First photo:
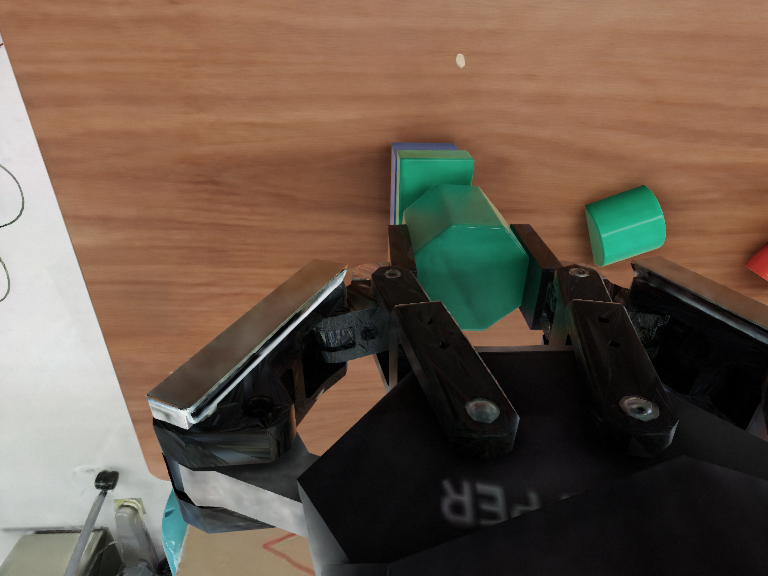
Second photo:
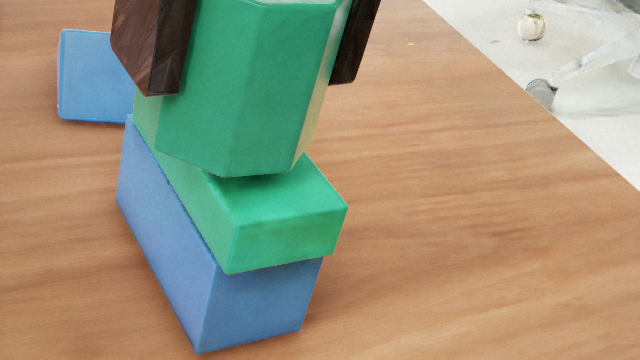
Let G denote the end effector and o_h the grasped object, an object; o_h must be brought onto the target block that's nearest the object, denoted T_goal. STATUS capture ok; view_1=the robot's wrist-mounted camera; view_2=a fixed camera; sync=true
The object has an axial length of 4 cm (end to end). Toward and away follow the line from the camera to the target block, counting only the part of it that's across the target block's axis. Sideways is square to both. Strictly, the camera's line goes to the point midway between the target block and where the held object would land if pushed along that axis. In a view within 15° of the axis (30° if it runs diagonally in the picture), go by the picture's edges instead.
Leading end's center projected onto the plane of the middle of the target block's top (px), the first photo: (448, 226)
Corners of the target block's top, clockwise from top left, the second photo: (136, 70), (238, 64), (351, 206), (237, 225)
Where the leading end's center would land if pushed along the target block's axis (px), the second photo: (219, 144)
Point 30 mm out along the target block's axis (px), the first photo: (443, 267)
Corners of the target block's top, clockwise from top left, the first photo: (399, 158), (475, 158), (460, 297), (395, 298)
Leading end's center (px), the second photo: (223, 125)
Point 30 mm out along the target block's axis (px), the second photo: (263, 22)
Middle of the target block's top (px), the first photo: (432, 233)
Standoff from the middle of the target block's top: 5 mm
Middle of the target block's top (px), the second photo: (238, 134)
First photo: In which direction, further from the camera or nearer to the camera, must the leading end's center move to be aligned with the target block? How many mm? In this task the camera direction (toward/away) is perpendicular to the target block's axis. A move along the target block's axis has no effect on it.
0 mm
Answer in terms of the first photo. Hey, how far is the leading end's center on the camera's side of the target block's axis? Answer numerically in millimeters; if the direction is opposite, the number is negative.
0
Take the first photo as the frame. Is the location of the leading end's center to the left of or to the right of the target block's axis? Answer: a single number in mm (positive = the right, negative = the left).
7
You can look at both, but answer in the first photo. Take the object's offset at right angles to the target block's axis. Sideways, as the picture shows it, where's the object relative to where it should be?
Too far right
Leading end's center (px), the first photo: (450, 231)
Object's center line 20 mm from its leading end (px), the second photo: (241, 48)
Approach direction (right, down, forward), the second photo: [-0.24, 0.79, 0.57]
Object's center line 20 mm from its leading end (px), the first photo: (458, 254)
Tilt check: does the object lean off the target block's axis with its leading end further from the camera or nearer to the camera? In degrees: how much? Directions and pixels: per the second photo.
1 degree nearer
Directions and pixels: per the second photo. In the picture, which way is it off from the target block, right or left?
left
